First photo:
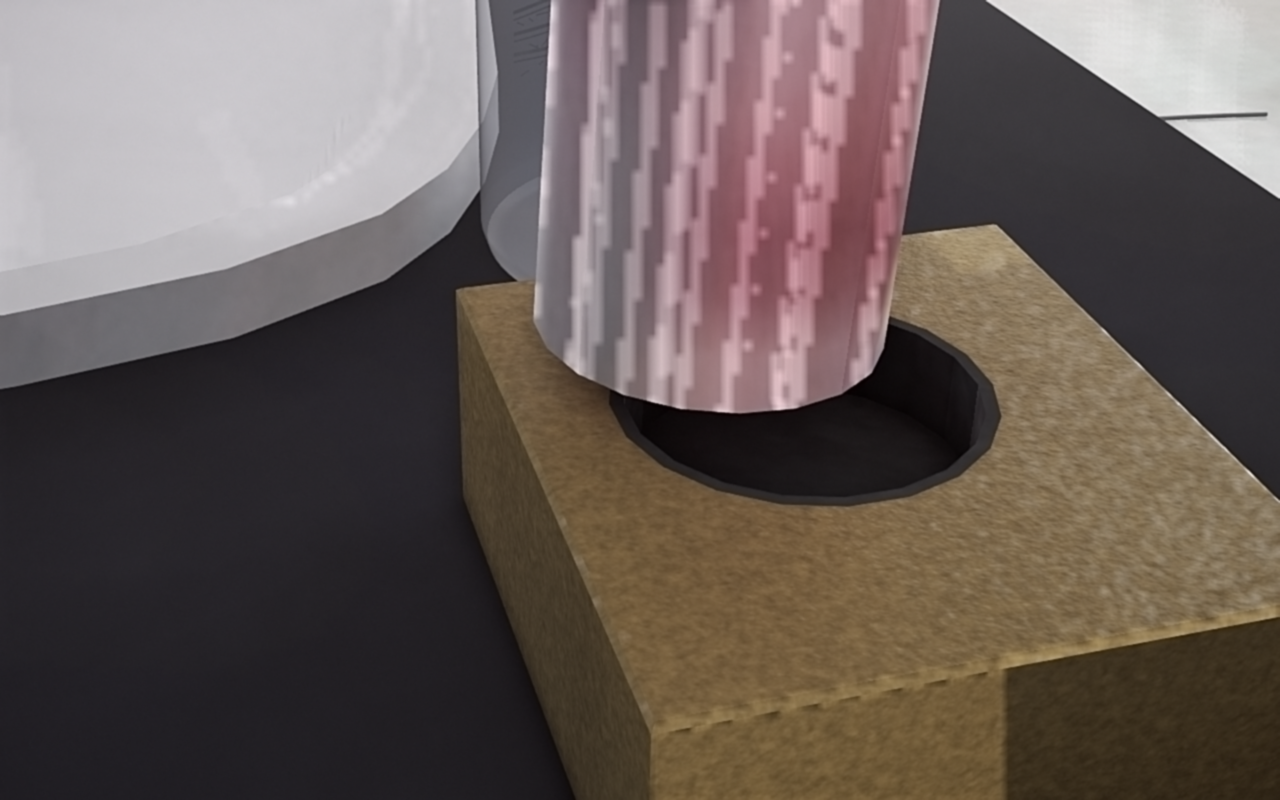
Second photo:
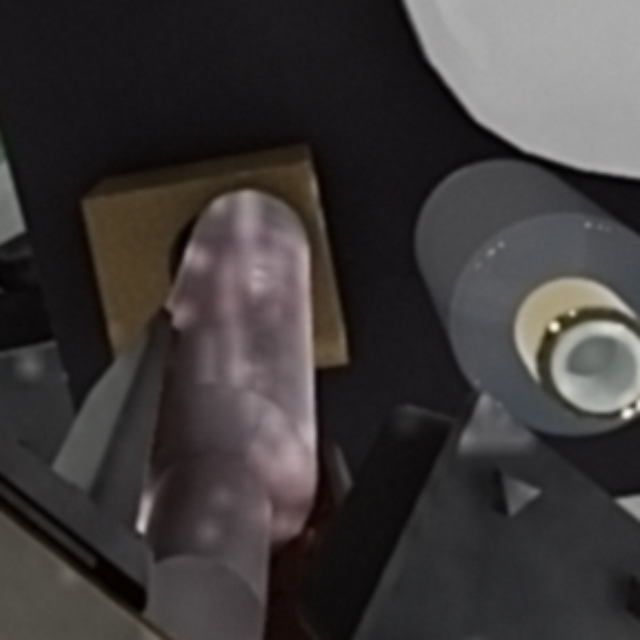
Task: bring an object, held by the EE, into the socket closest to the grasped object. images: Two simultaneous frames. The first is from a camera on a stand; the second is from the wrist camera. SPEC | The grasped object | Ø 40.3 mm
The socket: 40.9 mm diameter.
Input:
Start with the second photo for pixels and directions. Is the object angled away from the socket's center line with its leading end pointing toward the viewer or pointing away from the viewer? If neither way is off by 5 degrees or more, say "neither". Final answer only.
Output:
neither
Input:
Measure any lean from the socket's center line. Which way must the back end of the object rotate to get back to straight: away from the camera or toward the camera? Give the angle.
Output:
Toward the camera, 3°
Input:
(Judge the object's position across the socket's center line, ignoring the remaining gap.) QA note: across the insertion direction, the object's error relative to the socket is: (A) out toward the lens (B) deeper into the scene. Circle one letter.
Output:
A
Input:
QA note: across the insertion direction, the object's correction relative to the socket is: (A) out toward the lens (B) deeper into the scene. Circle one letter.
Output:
B
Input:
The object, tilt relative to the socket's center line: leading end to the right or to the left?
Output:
Left
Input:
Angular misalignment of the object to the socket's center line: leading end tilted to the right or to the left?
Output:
Left
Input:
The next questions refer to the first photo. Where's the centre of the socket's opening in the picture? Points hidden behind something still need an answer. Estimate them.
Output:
(803, 393)
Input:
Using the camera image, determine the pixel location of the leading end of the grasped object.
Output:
(708, 321)
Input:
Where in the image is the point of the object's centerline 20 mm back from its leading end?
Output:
(725, 162)
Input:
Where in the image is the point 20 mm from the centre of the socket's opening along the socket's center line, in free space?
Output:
(816, 237)
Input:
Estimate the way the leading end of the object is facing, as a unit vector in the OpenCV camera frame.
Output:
[-0.08, 0.86, 0.51]
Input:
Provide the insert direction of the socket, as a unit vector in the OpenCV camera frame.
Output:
[-0.02, 0.85, 0.53]
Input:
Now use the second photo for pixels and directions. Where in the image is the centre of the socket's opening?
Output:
(229, 267)
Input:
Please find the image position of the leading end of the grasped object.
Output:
(249, 246)
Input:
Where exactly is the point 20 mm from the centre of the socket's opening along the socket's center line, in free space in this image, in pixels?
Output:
(223, 290)
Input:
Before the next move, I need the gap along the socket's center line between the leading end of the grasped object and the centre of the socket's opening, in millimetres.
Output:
5.4
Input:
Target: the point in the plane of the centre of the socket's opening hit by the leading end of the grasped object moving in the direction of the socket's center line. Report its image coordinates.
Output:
(250, 240)
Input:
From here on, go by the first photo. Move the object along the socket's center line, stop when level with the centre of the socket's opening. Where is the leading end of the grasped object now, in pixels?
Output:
(706, 361)
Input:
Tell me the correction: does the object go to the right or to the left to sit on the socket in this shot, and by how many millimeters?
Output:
To the right, 11.4 millimeters
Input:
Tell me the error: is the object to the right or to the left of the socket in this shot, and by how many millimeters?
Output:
To the left, 11.4 millimeters
